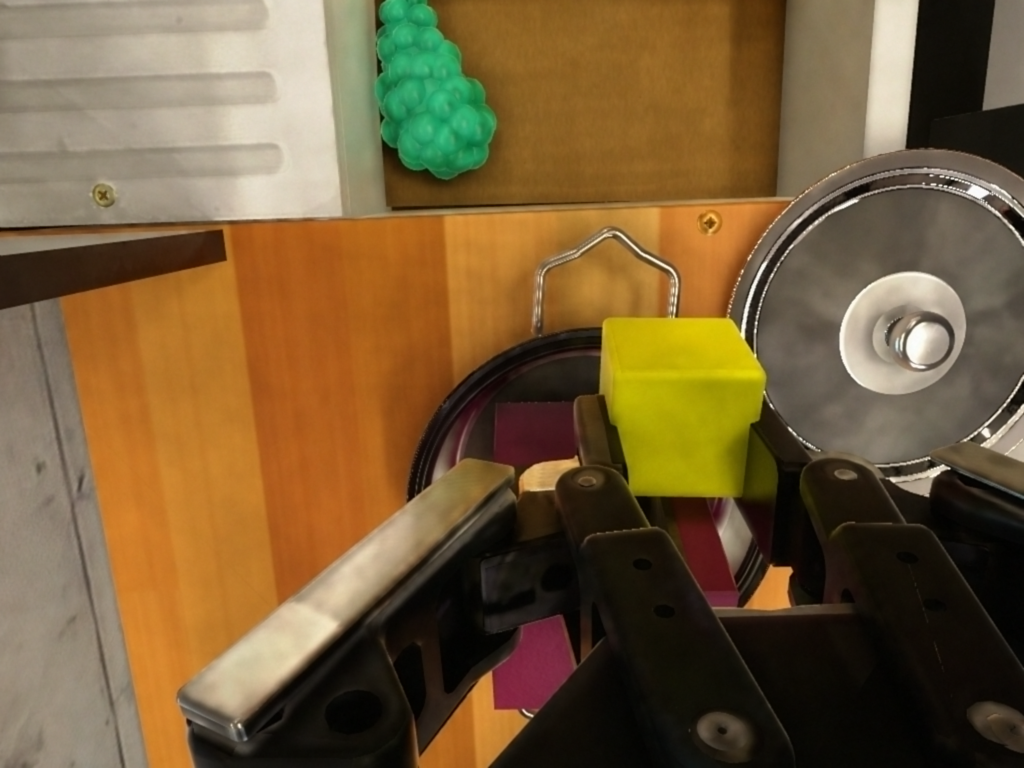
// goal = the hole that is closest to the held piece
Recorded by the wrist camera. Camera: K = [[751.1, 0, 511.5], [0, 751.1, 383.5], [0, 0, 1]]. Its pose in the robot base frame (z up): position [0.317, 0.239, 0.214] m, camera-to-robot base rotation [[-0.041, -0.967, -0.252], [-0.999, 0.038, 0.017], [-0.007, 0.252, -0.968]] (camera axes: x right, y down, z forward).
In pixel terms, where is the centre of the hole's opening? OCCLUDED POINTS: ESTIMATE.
[592, 514]
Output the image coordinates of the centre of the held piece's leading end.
[666, 461]
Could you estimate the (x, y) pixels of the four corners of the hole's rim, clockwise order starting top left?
[520, 471], [652, 469], [677, 566], [521, 568]
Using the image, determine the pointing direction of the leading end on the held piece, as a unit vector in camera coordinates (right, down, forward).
[0.01, 0.90, 0.45]
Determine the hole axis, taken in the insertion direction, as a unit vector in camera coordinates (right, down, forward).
[0.03, 0.85, 0.52]
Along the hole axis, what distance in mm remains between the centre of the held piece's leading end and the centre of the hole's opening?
9 mm
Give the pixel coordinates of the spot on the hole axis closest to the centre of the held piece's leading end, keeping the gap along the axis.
[593, 482]
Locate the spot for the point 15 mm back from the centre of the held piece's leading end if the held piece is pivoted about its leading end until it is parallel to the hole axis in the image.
[672, 405]
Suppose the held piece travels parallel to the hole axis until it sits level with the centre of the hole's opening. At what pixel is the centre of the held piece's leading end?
[663, 493]
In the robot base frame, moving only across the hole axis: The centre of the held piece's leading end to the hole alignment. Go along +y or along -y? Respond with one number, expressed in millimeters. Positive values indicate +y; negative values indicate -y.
17
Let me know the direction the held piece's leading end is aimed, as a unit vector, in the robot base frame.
[-0.98, 0.04, -0.21]
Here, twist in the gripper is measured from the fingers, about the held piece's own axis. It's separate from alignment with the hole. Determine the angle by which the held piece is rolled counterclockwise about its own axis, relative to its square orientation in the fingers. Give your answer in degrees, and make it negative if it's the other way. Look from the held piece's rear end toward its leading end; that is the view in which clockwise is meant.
-1
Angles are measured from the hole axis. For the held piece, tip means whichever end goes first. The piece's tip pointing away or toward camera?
toward
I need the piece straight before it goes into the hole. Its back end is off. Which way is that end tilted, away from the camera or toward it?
Away from the camera.
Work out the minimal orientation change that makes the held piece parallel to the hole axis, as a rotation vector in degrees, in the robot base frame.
[0, -5, 1]
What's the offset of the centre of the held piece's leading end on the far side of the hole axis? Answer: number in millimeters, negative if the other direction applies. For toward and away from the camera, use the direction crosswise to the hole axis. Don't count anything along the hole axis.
10
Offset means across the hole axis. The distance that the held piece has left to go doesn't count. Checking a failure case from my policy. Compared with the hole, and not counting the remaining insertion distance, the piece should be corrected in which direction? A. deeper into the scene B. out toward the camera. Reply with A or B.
B
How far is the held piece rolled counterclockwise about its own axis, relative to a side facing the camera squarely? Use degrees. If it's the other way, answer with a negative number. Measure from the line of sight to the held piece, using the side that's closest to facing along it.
12
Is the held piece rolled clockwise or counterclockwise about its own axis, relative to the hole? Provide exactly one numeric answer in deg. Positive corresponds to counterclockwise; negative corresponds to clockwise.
-1
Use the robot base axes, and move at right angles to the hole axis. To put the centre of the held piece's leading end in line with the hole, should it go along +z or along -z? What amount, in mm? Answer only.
7 mm +z
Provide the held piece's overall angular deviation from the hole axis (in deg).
5
